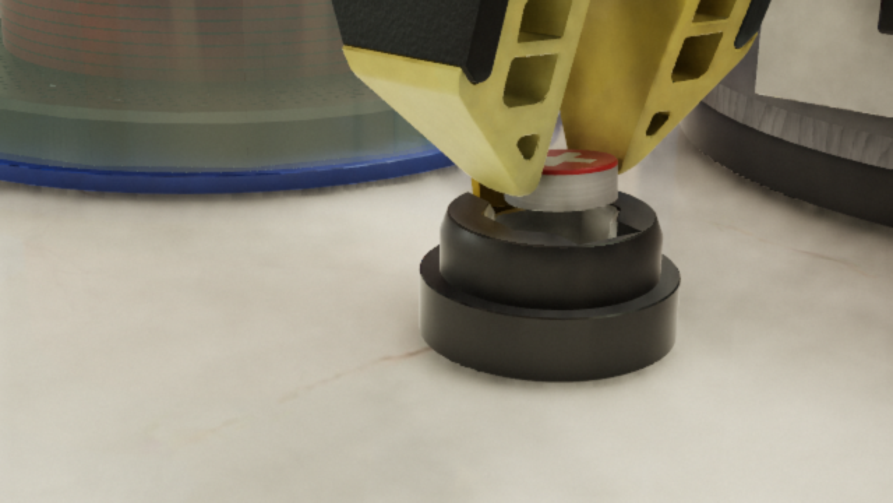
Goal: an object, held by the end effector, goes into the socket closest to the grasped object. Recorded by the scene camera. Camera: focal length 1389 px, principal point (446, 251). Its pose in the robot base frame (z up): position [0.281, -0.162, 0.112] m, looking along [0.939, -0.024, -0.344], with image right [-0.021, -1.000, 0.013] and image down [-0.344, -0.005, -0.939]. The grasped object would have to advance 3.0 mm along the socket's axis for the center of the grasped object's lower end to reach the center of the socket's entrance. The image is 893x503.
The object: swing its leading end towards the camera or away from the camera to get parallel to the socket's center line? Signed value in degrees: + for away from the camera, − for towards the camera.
+5
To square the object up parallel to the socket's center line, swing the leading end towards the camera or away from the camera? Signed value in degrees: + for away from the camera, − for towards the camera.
+5
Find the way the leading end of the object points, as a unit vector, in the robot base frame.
[-0.10, -0.05, -0.99]
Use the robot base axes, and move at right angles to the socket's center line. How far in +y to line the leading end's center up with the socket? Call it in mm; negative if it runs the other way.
+0.5
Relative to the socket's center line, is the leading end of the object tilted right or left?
Right
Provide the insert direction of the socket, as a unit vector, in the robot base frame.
[0.00, 0.00, -1.00]
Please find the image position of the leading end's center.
(561, 199)
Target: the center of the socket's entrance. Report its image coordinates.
(557, 213)
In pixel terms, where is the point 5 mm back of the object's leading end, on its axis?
(560, 174)
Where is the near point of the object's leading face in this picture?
(560, 212)
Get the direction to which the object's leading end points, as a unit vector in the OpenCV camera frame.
[0.03, 0.97, 0.25]
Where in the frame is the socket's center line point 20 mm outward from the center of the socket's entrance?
(562, 114)
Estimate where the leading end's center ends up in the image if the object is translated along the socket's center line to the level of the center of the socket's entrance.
(560, 213)
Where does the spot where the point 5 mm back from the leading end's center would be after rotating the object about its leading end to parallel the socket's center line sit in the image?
(562, 174)
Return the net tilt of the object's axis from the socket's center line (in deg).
6°
